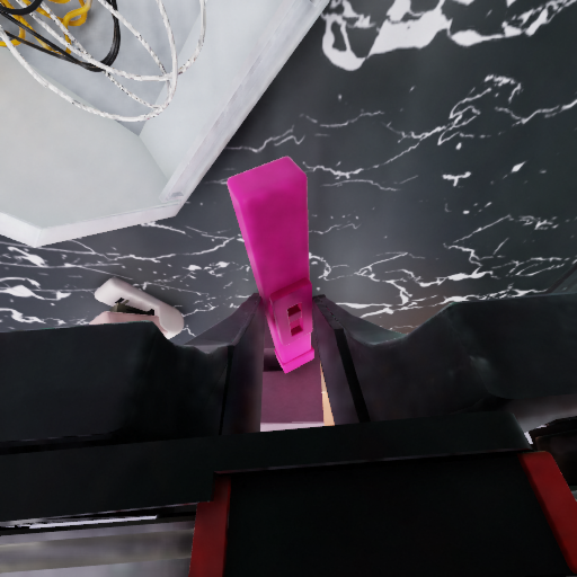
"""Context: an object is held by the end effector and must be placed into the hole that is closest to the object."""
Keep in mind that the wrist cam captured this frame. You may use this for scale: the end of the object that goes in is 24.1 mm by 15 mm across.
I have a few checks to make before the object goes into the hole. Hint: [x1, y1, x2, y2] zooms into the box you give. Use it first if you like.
[220, 250, 370, 400]
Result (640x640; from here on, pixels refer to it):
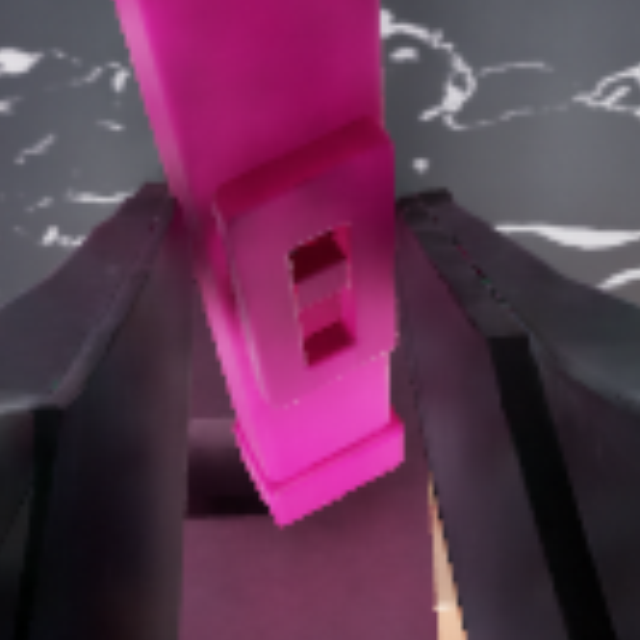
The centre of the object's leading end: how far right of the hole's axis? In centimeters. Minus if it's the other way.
1.8
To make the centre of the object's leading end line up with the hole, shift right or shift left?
Left
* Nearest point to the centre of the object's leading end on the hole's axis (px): (212, 446)
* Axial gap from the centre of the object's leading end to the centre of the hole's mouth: 0.8 cm
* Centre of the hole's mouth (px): (218, 466)
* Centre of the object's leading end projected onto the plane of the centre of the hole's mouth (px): (326, 478)
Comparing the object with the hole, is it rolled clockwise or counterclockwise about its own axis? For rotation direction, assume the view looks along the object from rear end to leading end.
Counterclockwise
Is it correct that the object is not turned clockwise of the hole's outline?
Yes
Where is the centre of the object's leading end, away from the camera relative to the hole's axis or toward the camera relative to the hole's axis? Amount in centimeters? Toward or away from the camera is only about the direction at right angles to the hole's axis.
Toward, 0.8 cm
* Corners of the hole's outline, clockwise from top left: (145, 421), (298, 415), (297, 514), (136, 520)
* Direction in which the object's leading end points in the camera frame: [0.07, 0.54, 0.84]
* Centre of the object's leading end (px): (322, 458)
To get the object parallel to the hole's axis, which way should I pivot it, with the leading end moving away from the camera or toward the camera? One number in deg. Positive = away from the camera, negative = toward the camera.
-6
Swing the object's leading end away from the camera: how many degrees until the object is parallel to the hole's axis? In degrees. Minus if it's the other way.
-6
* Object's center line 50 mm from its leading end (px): (304, 330)
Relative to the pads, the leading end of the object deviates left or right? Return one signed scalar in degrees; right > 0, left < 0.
2
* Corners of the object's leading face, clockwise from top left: (240, 454), (362, 389), (406, 462), (280, 531)
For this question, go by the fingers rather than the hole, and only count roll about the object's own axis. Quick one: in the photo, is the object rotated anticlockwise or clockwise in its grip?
It's rotated anticlockwise in its grip.
